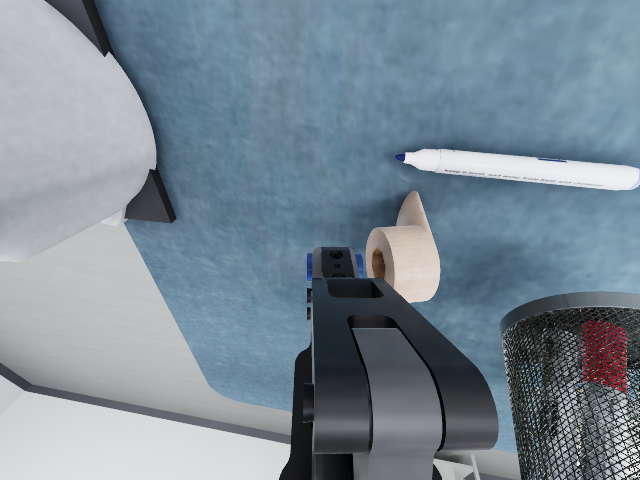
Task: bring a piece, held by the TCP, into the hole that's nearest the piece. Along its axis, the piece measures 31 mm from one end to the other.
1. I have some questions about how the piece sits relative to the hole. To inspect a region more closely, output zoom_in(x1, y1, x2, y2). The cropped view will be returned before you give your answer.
zoom_in(290, 210, 430, 350)
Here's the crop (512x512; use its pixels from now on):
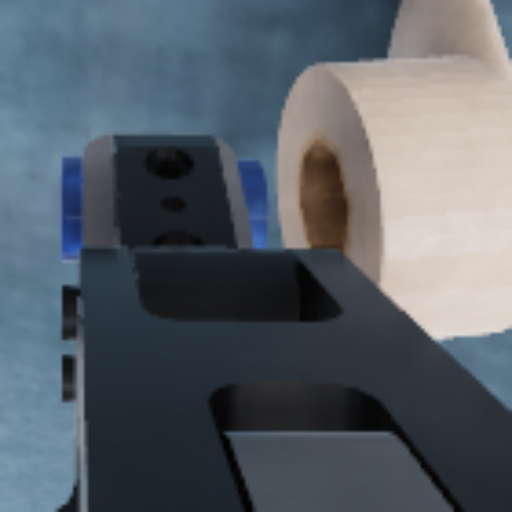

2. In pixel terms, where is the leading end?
x=258, y=208

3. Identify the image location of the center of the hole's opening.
x=322, y=204

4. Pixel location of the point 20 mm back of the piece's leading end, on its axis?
x=132, y=208

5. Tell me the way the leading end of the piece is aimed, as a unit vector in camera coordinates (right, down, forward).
[1.00, 0.00, 0.05]

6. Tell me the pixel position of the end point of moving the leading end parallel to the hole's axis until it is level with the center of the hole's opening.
x=330, y=202

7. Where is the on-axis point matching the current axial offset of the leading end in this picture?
x=251, y=209

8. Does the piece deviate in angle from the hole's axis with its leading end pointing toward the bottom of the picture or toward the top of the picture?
Down

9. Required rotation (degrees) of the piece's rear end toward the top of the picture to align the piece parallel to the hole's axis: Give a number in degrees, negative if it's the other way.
-4

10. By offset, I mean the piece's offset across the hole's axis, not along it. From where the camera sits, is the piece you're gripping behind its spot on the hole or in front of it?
In front

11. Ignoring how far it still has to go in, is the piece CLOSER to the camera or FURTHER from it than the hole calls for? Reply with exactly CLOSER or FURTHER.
CLOSER
